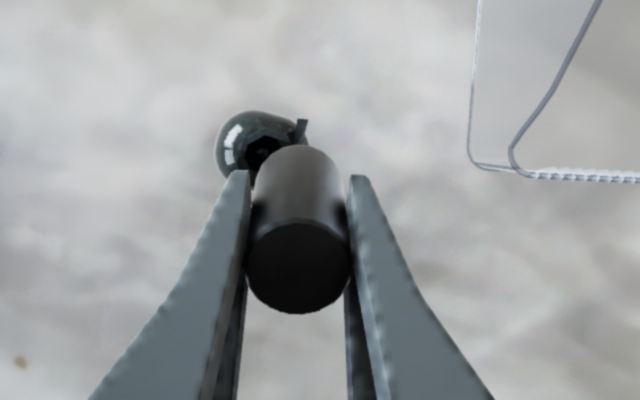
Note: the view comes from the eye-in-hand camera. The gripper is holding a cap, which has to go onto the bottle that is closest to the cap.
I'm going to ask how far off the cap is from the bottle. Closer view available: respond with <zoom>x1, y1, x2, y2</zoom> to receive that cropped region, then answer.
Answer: <zoom>140, 90, 390, 340</zoom>
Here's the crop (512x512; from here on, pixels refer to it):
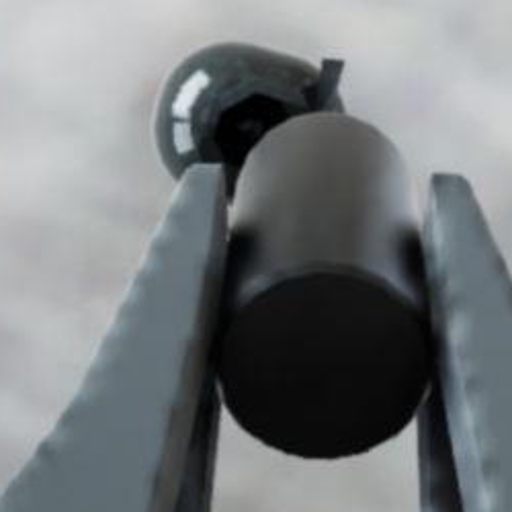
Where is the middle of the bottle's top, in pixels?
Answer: (261, 144)
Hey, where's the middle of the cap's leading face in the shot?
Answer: (325, 196)
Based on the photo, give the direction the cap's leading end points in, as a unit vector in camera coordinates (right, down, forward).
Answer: [-0.03, -0.34, 0.94]
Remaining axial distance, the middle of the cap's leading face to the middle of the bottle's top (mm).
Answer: Can't tell exactly from nearly end-on: about 3 to 20 mm. A side view would settle it.
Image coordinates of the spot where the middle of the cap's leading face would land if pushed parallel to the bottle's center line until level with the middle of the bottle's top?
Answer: (317, 187)
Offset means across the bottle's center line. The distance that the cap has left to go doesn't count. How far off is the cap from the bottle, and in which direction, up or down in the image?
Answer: 5 mm down
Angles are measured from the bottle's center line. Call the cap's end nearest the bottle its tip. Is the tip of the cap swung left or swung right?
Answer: It's swung right.
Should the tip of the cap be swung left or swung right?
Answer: It should be swung left.
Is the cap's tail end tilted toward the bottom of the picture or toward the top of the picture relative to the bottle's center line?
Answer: Down
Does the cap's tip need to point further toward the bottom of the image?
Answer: Yes
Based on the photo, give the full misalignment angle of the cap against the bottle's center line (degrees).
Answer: 14.4
